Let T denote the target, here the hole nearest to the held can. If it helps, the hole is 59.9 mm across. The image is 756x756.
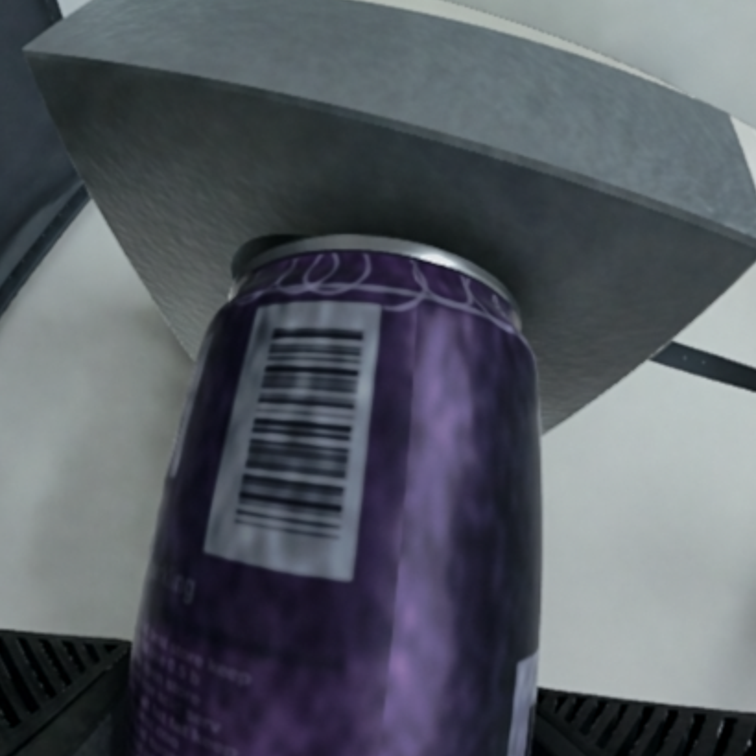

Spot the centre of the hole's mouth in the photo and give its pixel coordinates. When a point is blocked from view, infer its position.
(348, 322)
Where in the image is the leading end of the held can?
(374, 322)
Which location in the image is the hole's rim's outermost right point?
(469, 369)
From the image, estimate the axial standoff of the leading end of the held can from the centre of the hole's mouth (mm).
7 mm
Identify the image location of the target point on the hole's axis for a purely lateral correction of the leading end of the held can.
(337, 350)
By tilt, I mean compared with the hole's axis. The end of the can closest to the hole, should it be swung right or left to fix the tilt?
It should be swung right.
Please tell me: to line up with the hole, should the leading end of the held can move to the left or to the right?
left
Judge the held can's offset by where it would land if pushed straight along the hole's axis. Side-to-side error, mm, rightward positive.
5 mm
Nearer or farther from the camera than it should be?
nearer
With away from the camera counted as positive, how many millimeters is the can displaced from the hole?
-20 mm
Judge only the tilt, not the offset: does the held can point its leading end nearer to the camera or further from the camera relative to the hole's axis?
further
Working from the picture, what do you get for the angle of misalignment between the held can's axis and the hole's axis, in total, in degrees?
13°
